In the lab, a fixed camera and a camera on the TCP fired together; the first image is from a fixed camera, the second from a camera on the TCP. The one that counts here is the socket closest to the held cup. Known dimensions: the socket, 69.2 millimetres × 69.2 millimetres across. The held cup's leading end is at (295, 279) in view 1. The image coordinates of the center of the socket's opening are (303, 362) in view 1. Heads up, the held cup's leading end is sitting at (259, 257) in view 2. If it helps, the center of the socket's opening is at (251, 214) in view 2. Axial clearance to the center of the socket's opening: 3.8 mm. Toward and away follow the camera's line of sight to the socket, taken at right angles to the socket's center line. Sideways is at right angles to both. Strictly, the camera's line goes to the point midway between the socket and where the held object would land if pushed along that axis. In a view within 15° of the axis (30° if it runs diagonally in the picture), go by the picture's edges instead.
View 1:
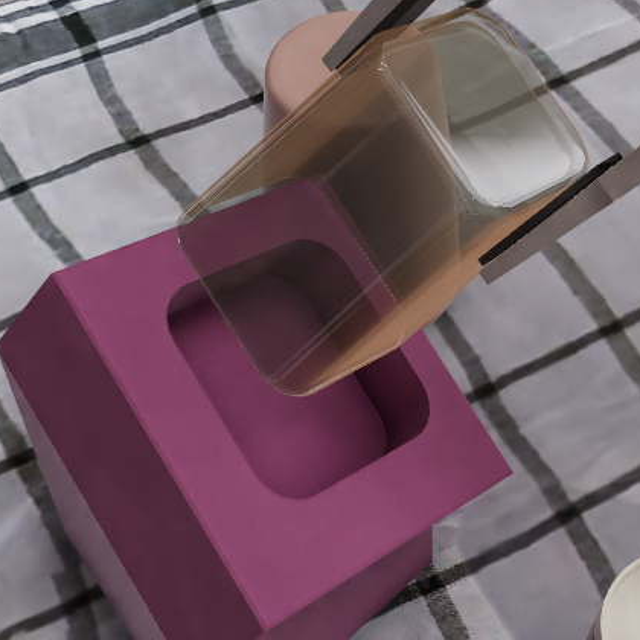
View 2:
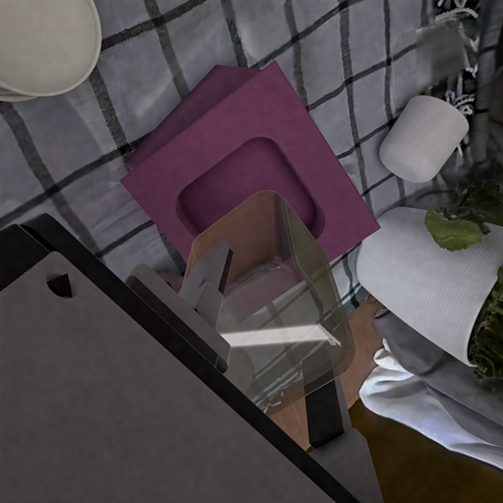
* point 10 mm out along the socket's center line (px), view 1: (320, 347)
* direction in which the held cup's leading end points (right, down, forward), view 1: [-0.55, 0.48, 0.68]
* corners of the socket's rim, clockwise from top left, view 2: (164, 202), (266, 126), (334, 227), (238, 293)
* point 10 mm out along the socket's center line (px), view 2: (252, 219)
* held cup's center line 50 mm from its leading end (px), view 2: (261, 296)
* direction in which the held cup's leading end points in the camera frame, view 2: [0.00, -0.35, 0.94]
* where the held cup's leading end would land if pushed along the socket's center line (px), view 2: (259, 255)
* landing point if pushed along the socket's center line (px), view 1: (288, 285)
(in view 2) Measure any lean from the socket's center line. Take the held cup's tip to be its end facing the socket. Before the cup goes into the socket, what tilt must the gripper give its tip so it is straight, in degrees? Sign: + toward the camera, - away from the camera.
-2°
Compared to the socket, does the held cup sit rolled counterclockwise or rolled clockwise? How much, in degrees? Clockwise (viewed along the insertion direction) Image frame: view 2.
counterclockwise, 2°
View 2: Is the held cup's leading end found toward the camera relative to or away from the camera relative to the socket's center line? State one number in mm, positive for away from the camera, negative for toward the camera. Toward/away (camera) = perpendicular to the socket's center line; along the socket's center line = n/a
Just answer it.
25
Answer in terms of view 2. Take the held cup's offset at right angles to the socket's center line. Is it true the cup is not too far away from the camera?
No
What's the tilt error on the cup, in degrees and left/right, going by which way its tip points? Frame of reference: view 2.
4° right
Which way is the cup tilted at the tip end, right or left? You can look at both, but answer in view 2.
Right
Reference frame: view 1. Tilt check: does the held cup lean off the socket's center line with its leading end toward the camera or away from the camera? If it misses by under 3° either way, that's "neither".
toward
